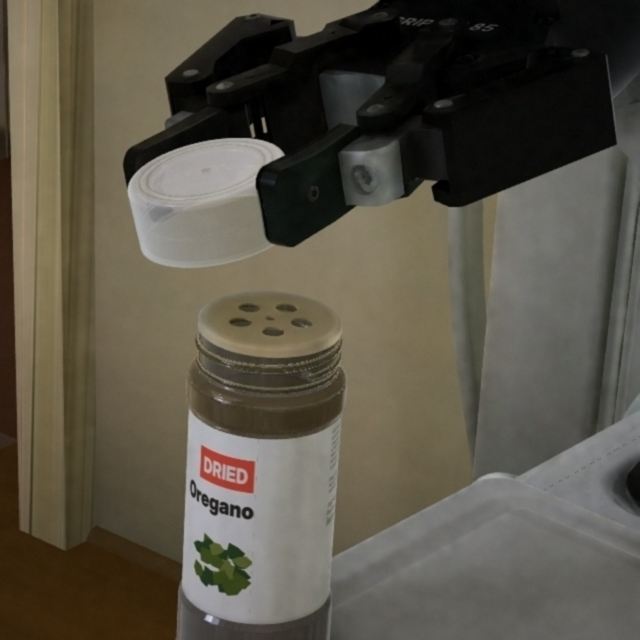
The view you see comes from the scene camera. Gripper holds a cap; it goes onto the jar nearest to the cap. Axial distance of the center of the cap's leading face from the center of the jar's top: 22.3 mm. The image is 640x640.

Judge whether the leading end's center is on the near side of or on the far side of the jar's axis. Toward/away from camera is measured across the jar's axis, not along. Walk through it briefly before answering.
Leading end at (219, 230), jar at (270, 317)
Gap along the axis ≈ 22.3 mm
Pushed straight on, it lands at (216, 305)
Its miss has a component of 10.1 px to the far side
Scale that way ≈ 1.49 px/mm
Offset = 10.1 / 1.49 = 6.8 mm
So: far side
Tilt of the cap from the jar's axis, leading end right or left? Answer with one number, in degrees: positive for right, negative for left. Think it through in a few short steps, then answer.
Leading end at (219, 230)
10 mm back along its center line: (211, 197)
If it were straight, that would be at (220, 196)
The difference has a component of 8.7 px left
At about 3.7 px/mm, that's 8.7 / 3.7 = 2.4 mm
Its top leans asin(2.4 / 10) = 14° that way, so its leading end points right
So: 14
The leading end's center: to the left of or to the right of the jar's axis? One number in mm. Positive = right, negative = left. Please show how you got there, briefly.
Leading end at (219, 230), jar at (270, 317)
Gap along the axis ≈ 22.3 mm
Pushed straight on, it lands at (216, 305)
Its miss has a component of 53.9 px left
Scale that way ≈ 3.64 px/mm
Offset = 53.9 / 3.64 = 14.8 mm
So: -14.8
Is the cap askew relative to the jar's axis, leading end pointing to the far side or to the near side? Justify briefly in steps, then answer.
If it were straight, the cap would be seen about 68° from end-on
It's seen about 66° from end-on
Its top leans 68 - 66 = 2° to the near side, so its leading end points to the far side
So: far side
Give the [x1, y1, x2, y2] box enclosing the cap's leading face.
[141, 195, 298, 268]
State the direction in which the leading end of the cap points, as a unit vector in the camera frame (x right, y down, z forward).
[0.18, 0.88, 0.45]
